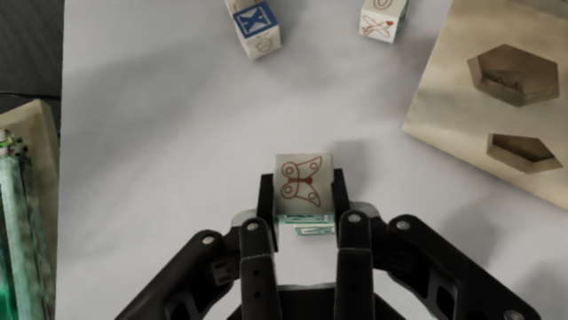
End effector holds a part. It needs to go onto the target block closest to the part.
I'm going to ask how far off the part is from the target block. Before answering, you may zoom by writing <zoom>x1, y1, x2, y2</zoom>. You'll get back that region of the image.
<zoom>250, 120, 390, 260</zoom>
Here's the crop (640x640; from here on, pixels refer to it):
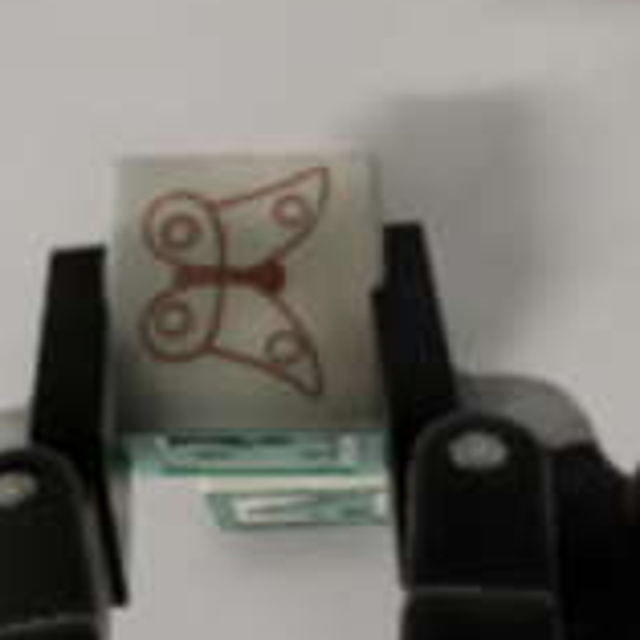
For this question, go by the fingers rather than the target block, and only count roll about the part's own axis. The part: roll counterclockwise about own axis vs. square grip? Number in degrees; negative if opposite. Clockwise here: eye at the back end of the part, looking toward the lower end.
-3.9
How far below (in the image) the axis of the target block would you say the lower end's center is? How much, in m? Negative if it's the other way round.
+0.0052
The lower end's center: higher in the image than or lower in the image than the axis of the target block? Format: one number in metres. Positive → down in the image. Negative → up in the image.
+0.0052
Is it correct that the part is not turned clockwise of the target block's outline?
No
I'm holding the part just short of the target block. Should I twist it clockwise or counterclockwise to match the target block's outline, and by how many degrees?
Counterclockwise, 2.2 degrees.
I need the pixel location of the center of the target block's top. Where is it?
(300, 383)
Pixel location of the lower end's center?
(258, 353)
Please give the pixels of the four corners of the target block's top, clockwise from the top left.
(192, 286), (398, 273), (415, 487), (199, 497)
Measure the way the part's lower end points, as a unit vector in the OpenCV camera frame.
[0.10, 0.33, 0.94]
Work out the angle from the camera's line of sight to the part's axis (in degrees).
13.7°
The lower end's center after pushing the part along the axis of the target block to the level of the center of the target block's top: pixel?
(273, 420)
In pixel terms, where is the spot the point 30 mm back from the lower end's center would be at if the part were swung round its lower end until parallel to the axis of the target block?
(240, 277)
